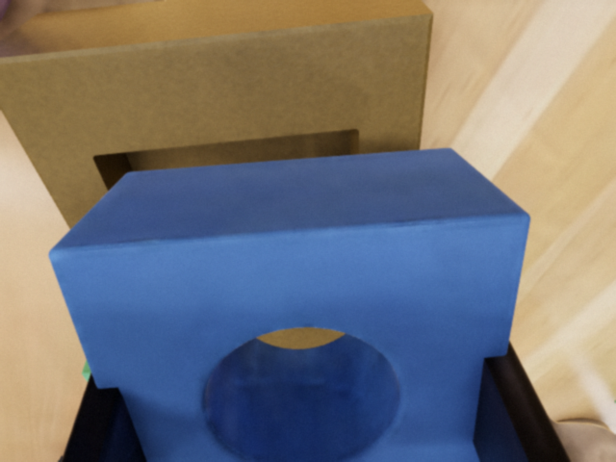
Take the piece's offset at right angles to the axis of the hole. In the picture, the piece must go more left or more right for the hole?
More left
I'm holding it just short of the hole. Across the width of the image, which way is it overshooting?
To the right.
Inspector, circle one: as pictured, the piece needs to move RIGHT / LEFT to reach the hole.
Left
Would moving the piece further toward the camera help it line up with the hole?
No
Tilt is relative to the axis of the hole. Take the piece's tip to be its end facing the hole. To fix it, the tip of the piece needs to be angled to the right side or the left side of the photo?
It needs to be angled to the left side.
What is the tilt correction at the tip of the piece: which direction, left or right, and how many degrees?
Left, 2°
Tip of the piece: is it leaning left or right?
Right.
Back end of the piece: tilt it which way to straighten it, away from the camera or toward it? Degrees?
Away from the camera, 14°
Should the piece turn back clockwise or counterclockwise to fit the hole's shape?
counterclockwise
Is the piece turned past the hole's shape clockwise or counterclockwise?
clockwise
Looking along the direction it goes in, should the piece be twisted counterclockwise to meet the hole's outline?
Yes.
